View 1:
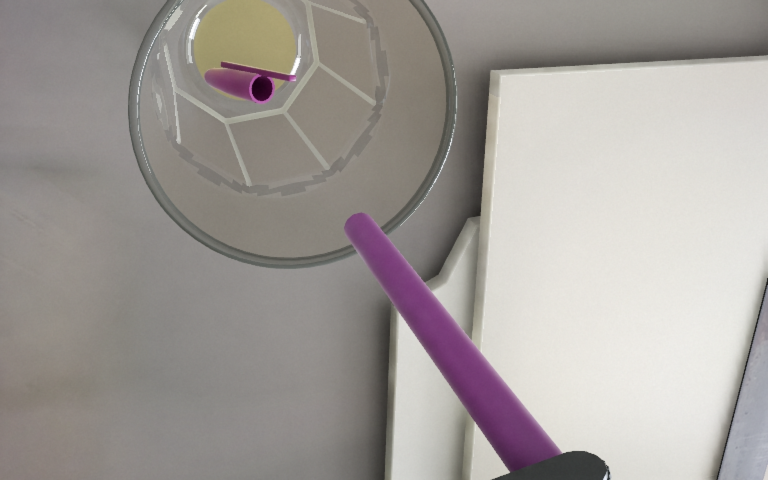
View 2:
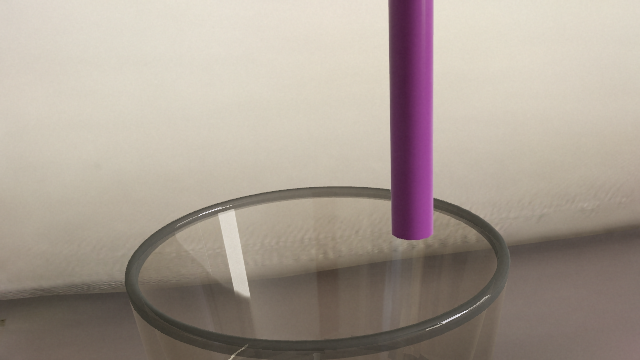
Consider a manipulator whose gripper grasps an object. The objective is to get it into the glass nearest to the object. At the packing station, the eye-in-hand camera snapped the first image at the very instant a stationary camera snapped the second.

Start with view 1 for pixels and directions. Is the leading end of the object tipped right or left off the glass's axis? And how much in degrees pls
0°

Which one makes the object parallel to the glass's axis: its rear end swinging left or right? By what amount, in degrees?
0°

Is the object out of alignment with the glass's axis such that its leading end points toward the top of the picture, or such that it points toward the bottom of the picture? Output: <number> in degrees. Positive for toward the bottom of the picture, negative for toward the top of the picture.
0

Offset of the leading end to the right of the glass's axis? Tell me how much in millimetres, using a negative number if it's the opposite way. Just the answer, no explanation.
11.4

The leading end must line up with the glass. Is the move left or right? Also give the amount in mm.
left, 11.4 mm

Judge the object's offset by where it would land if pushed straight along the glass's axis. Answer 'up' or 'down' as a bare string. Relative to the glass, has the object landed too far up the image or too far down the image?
down

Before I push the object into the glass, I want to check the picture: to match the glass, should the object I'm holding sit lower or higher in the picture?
higher

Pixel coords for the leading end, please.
[359, 227]

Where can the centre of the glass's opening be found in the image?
[303, 118]

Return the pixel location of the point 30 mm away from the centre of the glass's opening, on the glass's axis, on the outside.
[330, 149]

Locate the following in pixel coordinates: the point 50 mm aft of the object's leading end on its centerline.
[425, 314]

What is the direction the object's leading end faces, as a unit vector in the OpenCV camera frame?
[-0.31, -0.38, 0.87]

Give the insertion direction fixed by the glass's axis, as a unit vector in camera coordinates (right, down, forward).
[-0.30, -0.38, 0.88]

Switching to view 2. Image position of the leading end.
[412, 231]

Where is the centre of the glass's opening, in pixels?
[316, 248]

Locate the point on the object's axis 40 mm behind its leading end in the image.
[410, 35]

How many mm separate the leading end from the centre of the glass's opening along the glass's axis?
12.4 mm

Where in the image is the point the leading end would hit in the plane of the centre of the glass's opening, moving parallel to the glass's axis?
[413, 287]

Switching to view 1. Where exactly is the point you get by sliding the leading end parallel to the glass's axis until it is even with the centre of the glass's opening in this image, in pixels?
[347, 211]

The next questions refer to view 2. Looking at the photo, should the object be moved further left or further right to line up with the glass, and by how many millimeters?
Further left, 20.8 mm

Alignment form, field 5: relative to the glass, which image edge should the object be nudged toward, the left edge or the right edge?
Left edge
